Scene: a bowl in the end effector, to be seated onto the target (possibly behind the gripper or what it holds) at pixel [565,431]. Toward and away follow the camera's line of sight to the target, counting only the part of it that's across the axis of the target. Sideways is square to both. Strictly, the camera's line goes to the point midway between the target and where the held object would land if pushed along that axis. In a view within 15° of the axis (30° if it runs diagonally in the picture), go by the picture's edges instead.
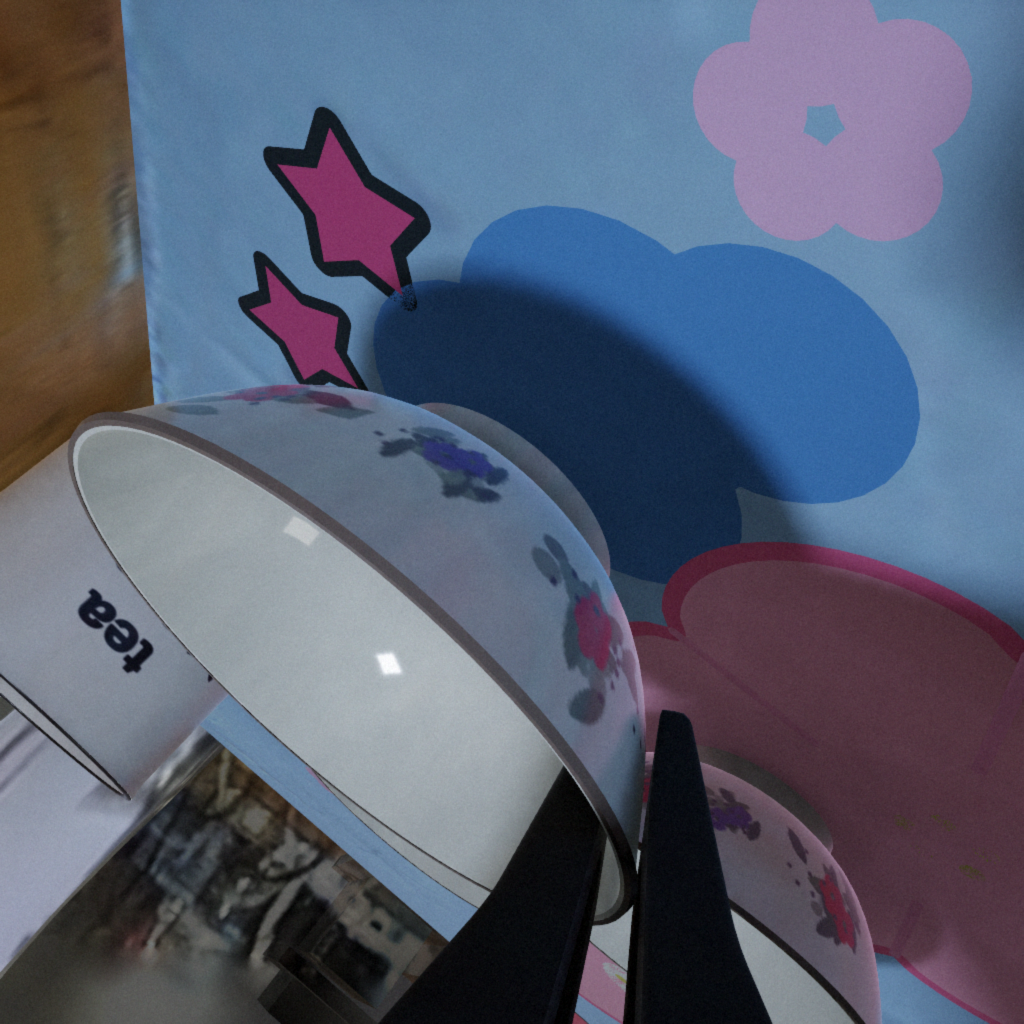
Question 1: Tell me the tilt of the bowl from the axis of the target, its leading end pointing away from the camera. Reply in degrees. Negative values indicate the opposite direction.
1
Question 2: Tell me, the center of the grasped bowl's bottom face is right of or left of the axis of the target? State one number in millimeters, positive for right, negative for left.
0
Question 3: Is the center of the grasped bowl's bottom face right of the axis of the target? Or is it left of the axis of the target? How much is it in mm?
0 mm
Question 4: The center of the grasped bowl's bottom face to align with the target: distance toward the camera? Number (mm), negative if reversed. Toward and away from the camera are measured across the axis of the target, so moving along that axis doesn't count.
-8
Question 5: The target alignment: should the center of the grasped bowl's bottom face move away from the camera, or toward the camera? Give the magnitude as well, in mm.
8 mm away
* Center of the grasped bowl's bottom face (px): (496, 510)
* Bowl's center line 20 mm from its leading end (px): (412, 604)
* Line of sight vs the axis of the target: 55°
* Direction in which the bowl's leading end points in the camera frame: [0.57, -0.65, 0.49]
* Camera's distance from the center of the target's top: 16.1 cm
